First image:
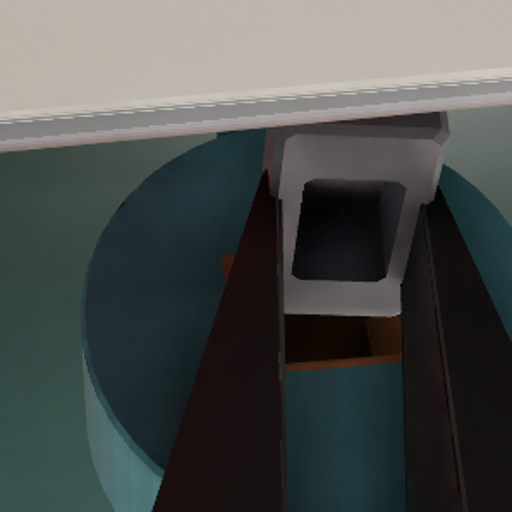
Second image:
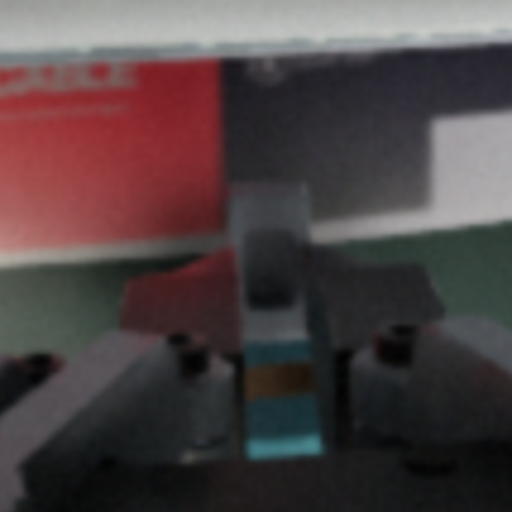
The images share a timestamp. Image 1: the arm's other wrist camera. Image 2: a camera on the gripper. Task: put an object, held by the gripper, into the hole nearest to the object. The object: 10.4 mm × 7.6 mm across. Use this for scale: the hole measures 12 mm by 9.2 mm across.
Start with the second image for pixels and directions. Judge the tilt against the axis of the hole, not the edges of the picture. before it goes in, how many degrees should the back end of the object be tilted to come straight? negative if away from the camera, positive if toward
+4°
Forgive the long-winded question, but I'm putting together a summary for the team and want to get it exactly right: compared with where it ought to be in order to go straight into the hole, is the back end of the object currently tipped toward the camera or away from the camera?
Away
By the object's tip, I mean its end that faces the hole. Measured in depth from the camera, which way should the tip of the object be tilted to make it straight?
Away from the camera
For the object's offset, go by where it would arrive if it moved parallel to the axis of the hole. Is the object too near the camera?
Yes
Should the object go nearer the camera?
No
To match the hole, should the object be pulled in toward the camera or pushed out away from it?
Pushed out
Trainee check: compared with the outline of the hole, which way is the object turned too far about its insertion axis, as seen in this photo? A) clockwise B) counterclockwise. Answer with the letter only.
A
